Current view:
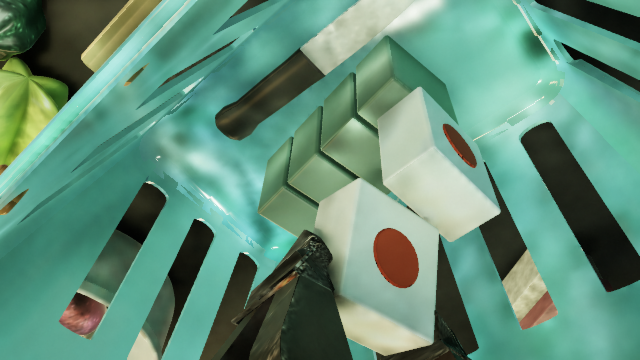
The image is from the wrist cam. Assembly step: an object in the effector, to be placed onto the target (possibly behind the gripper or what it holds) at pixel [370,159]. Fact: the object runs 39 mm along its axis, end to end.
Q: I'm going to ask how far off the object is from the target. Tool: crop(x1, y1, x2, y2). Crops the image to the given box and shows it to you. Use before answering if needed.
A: crop(190, 0, 550, 360)
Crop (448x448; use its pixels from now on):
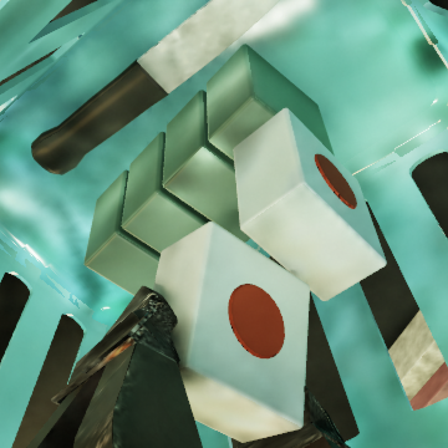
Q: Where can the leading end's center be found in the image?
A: (236, 267)
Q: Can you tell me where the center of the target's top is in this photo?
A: (224, 198)
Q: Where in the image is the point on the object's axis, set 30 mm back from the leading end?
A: (221, 372)
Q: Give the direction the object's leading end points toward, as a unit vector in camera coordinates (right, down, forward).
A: [0.18, -0.78, 0.60]
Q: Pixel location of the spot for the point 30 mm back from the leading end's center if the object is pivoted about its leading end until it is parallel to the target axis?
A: (242, 355)
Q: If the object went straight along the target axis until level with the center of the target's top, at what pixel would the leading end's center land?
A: (229, 184)
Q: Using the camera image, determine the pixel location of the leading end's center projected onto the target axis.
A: (230, 281)
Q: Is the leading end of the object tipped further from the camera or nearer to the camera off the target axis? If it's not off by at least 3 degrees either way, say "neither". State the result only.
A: Nearer
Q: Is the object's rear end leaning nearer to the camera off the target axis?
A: No
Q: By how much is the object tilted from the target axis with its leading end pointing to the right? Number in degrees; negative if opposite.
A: 10
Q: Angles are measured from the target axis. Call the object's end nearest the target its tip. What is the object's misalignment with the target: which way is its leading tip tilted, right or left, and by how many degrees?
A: Right, 10 degrees
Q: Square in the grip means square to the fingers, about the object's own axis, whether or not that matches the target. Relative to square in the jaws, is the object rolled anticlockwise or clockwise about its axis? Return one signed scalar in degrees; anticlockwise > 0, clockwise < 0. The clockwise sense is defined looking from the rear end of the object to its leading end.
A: 0
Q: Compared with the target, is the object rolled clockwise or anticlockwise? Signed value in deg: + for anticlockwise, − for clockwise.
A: 0
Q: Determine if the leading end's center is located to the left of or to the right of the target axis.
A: Right
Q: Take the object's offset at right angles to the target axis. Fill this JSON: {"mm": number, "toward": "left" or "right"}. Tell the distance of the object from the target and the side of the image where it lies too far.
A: {"mm": 1.8, "toward": "right"}
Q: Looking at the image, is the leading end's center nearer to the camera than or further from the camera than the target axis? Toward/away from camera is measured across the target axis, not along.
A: Nearer
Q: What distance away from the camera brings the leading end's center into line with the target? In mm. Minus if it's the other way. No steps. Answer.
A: 5.0
